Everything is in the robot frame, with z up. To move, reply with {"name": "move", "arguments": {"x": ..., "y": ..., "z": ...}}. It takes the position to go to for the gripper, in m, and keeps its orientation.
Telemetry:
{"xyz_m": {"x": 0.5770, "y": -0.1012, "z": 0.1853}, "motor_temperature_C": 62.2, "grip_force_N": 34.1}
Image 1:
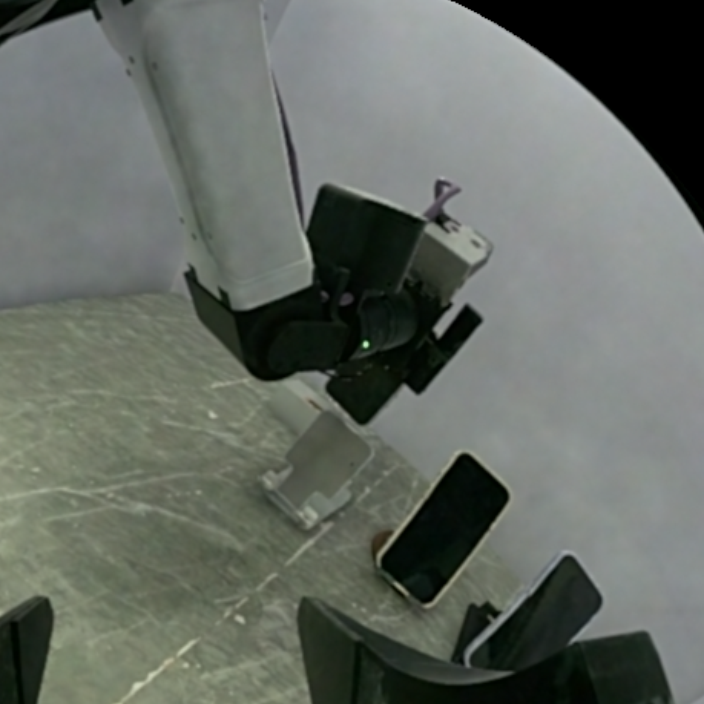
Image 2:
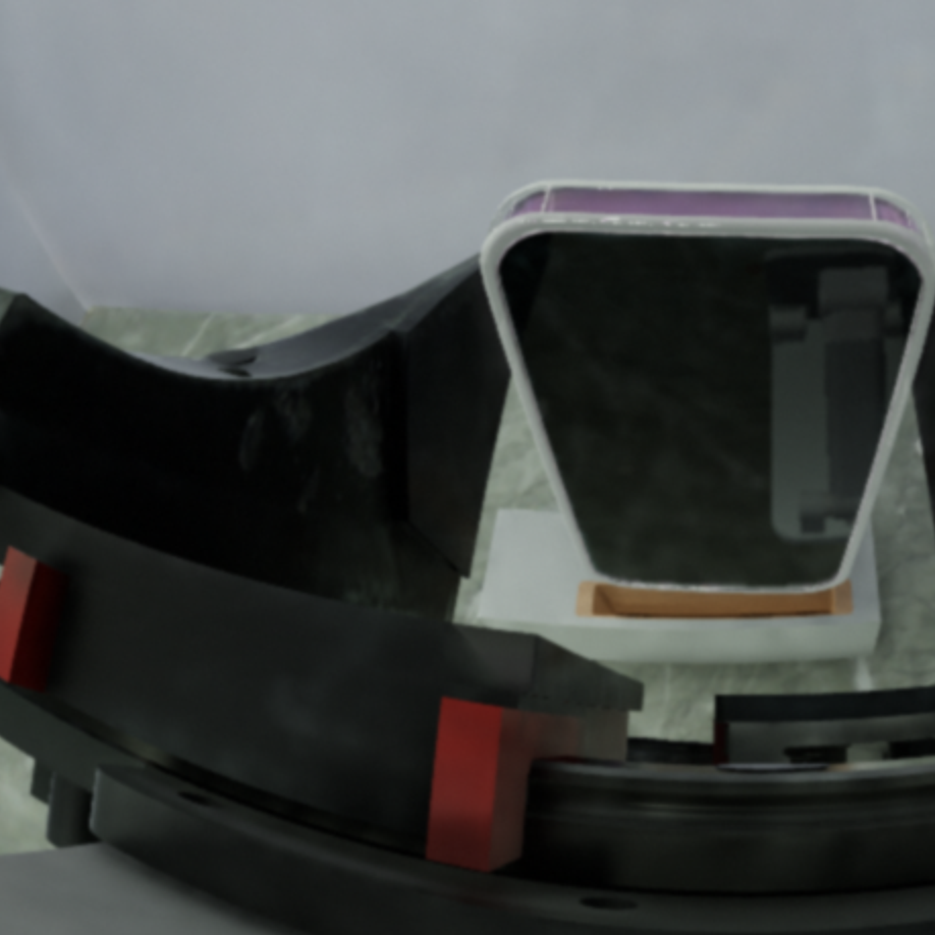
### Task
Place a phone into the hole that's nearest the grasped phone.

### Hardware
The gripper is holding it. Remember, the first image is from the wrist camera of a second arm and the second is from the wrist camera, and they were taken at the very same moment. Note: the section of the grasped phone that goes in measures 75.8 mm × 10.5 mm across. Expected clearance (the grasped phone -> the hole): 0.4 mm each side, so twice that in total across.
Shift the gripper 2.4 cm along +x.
{"name": "move", "arguments": {"x": 0.6010, "y": -0.1012, "z": 0.1853}}
